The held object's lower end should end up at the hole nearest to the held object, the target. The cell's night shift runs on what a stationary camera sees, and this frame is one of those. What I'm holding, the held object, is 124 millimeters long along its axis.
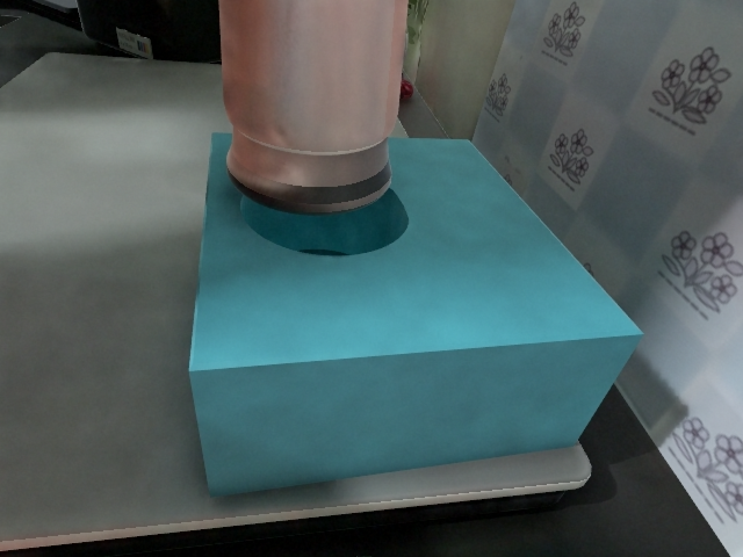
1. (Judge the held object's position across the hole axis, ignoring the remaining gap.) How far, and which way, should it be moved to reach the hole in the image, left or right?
5 mm right

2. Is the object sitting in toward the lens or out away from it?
out
